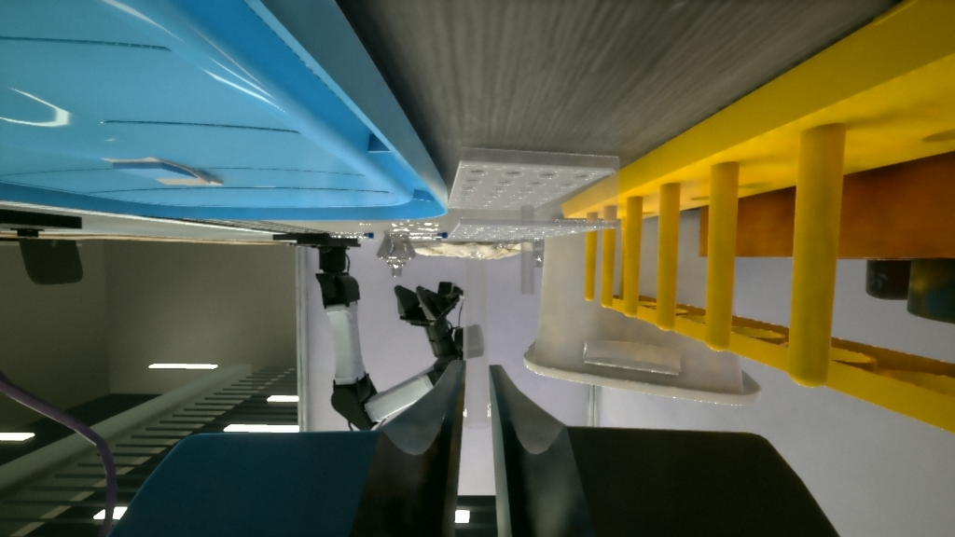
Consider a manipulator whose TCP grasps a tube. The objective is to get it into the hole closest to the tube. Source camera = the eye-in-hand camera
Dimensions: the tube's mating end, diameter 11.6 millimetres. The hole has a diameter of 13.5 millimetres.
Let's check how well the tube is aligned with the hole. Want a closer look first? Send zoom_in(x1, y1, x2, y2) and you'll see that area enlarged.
zoom_in(400, 210, 550, 360)
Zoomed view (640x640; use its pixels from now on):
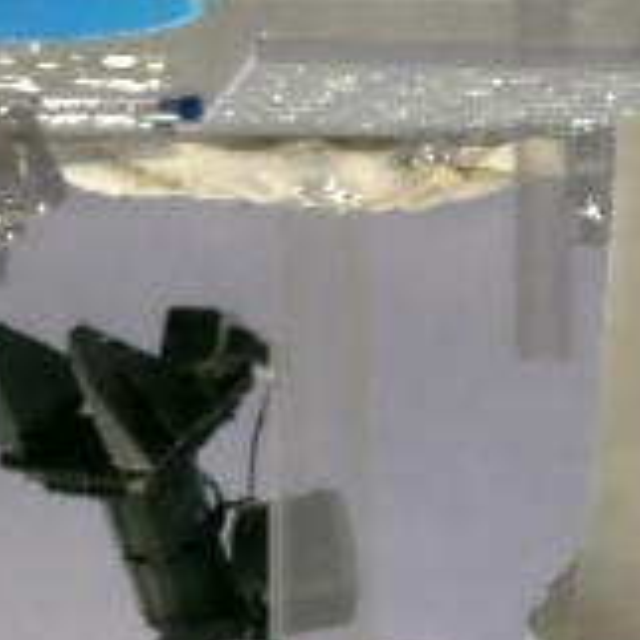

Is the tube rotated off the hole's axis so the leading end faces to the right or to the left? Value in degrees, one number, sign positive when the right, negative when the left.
-1

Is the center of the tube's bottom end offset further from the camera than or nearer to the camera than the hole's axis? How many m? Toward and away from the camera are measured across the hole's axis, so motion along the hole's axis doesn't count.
Can't tell exactly from this view: probably between 0.009 m nearer and 0.012 m further. A closer look or another angle would help.

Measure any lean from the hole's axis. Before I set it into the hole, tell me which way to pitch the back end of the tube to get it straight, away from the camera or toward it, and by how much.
Away from the camera by 13°

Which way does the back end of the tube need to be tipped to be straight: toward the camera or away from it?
The back end needs to be tipped away from the camera.
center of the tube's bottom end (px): [323, 177]
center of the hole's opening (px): [325, 76]
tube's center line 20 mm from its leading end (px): [324, 353]
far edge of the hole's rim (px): [325, 81]
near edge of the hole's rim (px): [325, 70]
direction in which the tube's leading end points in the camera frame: [-0.01, -0.98, 0.18]
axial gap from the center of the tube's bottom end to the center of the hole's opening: 0.012 m
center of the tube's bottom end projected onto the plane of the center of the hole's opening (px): [324, 71]
